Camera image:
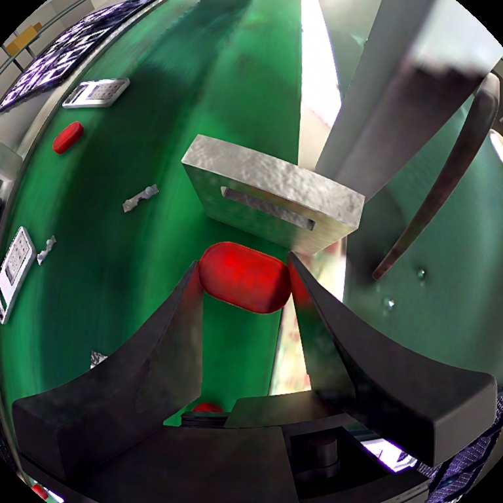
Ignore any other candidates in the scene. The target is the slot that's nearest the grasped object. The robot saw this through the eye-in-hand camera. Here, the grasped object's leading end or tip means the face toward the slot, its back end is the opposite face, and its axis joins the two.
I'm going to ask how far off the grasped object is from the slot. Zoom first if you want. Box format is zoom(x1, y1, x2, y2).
zoom(170, 130, 360, 320)
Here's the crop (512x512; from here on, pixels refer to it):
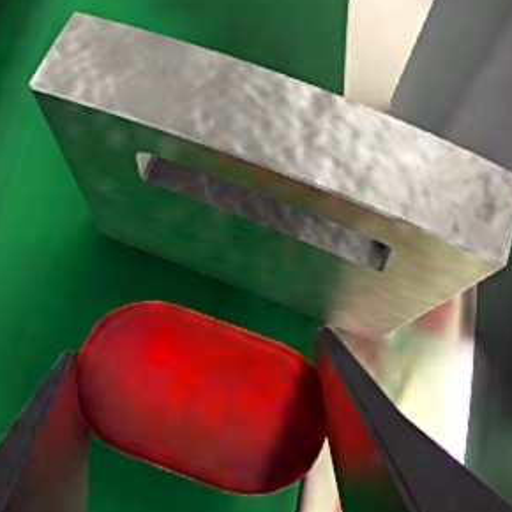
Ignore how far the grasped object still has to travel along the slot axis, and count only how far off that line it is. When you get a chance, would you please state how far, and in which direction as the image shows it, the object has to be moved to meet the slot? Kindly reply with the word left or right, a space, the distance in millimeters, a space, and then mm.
left 2.3 mm
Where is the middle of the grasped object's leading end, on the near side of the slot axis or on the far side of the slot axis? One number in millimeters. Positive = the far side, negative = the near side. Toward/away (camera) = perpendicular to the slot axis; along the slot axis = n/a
11.5
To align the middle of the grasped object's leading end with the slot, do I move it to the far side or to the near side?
near side
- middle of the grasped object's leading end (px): (228, 327)
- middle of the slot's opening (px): (264, 211)
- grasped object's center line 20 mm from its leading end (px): (196, 412)
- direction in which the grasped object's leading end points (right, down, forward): [0.35, -0.92, 0.17]
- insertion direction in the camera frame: [0.37, -0.91, 0.17]
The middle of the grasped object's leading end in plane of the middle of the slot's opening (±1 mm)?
no
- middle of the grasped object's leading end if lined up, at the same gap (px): (222, 313)
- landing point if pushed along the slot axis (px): (266, 232)
